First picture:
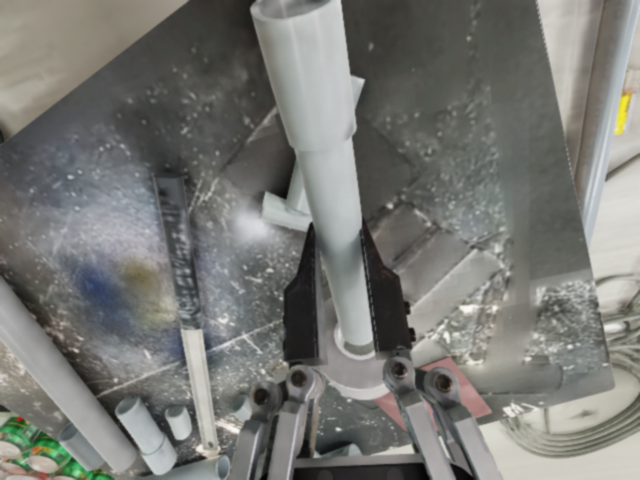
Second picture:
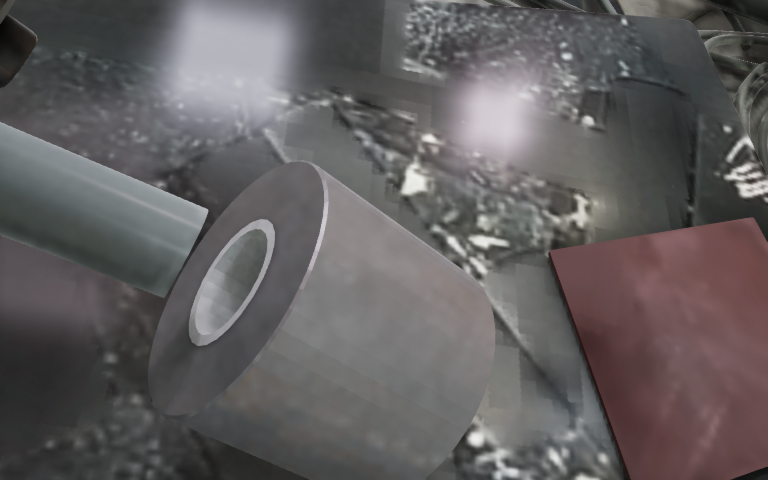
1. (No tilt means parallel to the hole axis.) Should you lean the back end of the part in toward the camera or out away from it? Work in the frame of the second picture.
toward

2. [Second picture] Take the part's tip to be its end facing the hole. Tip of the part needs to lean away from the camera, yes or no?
Yes

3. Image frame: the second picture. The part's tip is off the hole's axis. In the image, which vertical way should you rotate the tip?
Down

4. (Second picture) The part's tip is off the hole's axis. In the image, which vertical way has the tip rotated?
Up
